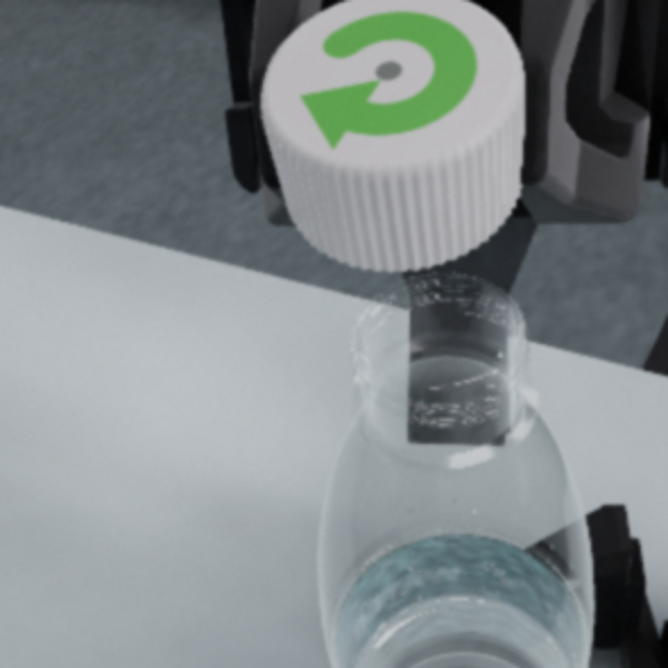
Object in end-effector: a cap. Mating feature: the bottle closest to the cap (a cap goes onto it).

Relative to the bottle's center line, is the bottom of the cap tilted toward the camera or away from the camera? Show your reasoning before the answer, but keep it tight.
Bottom at (402, 176)
10 mm back along its center line: (394, 118)
If it were straight, that would be at (396, 106)
The difference has a component of 9.2 px toward the camera
At about 4.33 px/mm, that's 9.2 / 4.33 = 2.1 mm
Its back end leans asin(2.1 / 10) = 12° that way, so its bottom points away from the camera
=> away
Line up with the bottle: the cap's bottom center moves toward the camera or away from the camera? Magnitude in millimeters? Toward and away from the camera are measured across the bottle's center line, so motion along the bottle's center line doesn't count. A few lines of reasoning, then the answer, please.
Bottom at (402, 176), bottle at (438, 326)
Gap along the axis ≈ 30.8 mm
Pushed straight on, it lands at (417, 345)
Its miss has a component of 16.6 px toward the camera
Scale that way ≈ 4.36 px/mm
Offset = 16.6 / 4.36 = 3.8 mm
=> away, 3.8 mm
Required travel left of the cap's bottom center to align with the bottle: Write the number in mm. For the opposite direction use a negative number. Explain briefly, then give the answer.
Bottom at (402, 176), bottle at (438, 326)
Gap along the axis ≈ 30.8 mm
Pushed straight on, it lands at (417, 345)
Its miss has a component of 21.6 px left
Scale that way ≈ 6.32 px/mm
Offset = 21.6 / 6.32 = 3.4 mm
=> -3.4
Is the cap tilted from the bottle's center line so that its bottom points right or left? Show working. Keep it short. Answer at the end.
Bottom at (402, 176)
10 mm back along its center line: (394, 118)
If it were straight, that would be at (396, 106)
The difference has a component of 2.4 px left
At about 8.16 px/mm, that's 2.4 / 8.16 = 0.3 mm
Its back end leans asin(0.3 / 10) = 2° that way, so its bottom points right
=> right
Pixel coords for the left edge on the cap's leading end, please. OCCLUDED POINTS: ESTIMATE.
(285, 190)
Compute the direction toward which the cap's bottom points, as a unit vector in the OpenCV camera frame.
[0.13, 0.46, 0.88]
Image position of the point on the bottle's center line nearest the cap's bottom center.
(427, 157)
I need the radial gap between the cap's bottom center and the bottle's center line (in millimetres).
5.1 mm
